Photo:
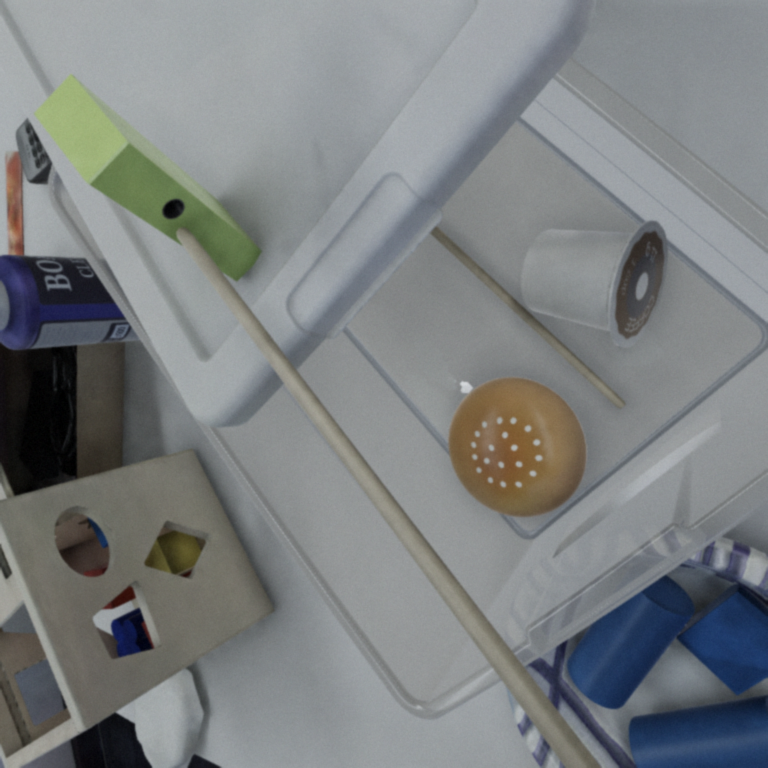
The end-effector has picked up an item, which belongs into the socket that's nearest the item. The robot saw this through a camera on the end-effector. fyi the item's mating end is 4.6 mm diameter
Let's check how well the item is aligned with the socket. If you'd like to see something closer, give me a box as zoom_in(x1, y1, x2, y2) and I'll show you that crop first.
zoom_in(150, 190, 250, 290)
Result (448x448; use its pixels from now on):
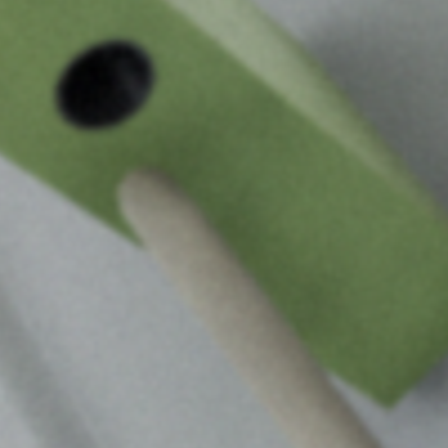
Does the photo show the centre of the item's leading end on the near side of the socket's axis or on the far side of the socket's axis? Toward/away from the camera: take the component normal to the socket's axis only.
far side
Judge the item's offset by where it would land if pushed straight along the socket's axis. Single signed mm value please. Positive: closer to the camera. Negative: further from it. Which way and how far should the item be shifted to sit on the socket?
8
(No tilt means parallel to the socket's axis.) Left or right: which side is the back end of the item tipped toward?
Left
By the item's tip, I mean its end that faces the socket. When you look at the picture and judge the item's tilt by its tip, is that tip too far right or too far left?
The tip is too far right.
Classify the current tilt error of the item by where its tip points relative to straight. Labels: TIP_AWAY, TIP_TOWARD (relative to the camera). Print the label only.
TIP_AWAY
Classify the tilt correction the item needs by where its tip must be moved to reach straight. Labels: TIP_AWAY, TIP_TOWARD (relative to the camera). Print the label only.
TIP_TOWARD
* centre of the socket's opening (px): (105, 85)
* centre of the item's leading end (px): (140, 185)
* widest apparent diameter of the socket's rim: 94 px
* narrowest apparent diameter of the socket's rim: 71 px
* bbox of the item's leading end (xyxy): [111, 159, 170, 210]
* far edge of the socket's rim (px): (127, 113)
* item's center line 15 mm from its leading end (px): (246, 325)
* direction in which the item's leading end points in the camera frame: [-0.59, -0.72, 0.36]
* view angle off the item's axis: 46 deg
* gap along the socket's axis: 2 mm
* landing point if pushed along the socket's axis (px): (129, 171)
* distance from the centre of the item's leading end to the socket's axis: 8 mm
